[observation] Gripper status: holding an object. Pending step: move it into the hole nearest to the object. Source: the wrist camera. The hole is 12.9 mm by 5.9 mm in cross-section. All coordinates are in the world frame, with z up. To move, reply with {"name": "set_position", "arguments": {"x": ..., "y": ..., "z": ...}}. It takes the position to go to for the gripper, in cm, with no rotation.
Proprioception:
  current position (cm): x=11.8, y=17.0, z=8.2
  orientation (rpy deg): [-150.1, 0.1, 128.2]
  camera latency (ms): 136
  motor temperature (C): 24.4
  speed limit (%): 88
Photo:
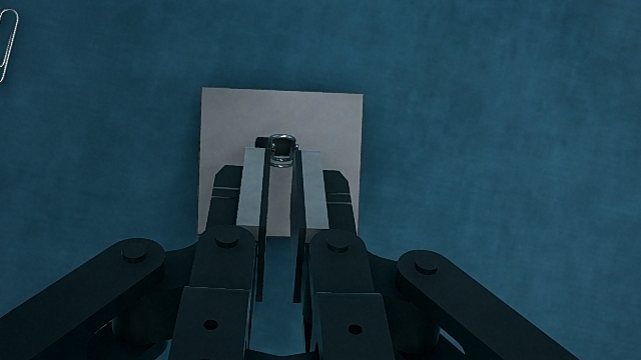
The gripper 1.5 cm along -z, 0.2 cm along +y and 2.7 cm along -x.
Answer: {"name": "set_position", "arguments": {"x": 9.1, "y": 17.2, "z": 6.7}}
